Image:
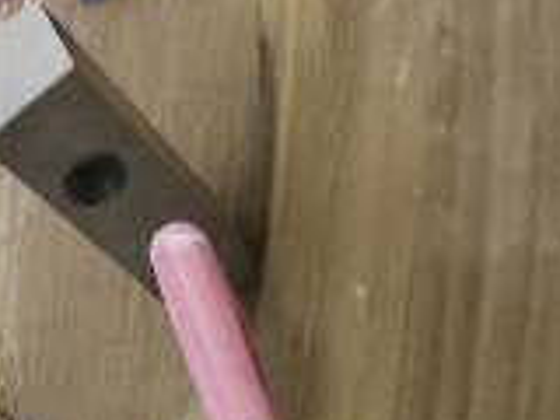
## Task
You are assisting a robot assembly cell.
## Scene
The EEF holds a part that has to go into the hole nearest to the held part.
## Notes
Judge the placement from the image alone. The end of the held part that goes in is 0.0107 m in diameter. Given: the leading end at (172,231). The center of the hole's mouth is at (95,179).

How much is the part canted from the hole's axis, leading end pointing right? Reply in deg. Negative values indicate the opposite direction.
6
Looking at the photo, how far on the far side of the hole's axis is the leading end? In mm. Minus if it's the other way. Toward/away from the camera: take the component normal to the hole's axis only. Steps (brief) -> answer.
Leading end at (172,231), hole at (95,179)
Gap along the axis ≈ 33.3 mm
Pushed straight in, it lands at (117,133)
Its miss has a component of 31.2 px toward the camera
Scale that way ≈ 3.78 px/mm
Offset = 31.2 / 3.78 = 8.3 mm
Final answer: -8.3
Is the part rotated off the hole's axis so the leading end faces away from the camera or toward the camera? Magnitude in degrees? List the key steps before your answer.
If it were straight, the part would be seen about 44° from end-on
It's seen about 52° from end-on
Its back end leans 52 - 44 = 8° away from the camera, so its leading end points toward the camera
Final answer: 8 degrees toward
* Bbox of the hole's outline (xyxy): [63, 151, 127, 206]
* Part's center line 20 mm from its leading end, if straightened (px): (214,309)
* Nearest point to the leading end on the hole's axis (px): (144,282)
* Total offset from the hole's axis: 11.8 mm
